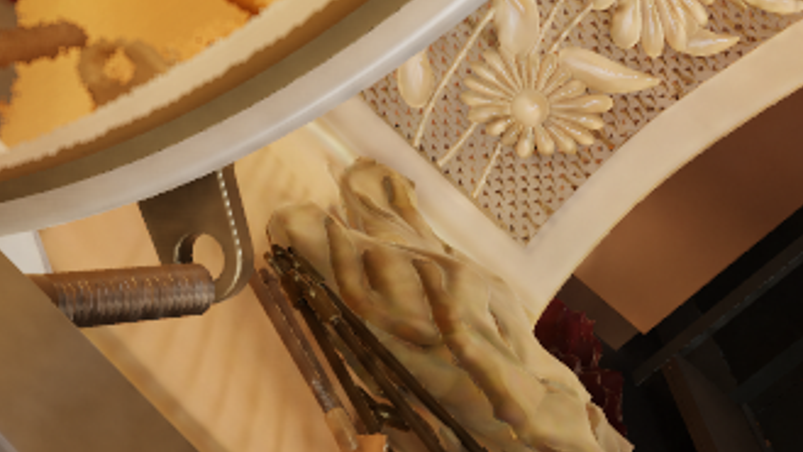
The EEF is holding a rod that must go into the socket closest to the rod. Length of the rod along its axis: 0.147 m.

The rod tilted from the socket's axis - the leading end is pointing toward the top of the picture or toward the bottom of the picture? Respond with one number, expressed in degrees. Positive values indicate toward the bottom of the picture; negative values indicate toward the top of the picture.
6

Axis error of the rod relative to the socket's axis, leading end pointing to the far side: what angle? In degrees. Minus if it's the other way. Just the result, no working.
-13

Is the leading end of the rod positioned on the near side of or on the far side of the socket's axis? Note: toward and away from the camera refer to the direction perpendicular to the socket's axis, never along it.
near side

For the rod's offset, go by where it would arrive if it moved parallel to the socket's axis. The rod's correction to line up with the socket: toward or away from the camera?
Away

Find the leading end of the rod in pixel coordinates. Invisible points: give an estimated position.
x=199, y=288

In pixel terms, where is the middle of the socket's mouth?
x=200, y=259

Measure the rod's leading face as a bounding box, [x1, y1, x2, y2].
[180, 262, 219, 314]

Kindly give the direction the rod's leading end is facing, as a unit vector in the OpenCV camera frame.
[0.70, 0.08, 0.71]

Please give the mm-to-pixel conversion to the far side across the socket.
6.6

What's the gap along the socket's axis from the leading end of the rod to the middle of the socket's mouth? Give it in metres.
0.0120 m

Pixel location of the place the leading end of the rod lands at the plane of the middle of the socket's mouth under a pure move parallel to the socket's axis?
x=242, y=276

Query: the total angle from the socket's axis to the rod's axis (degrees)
15°
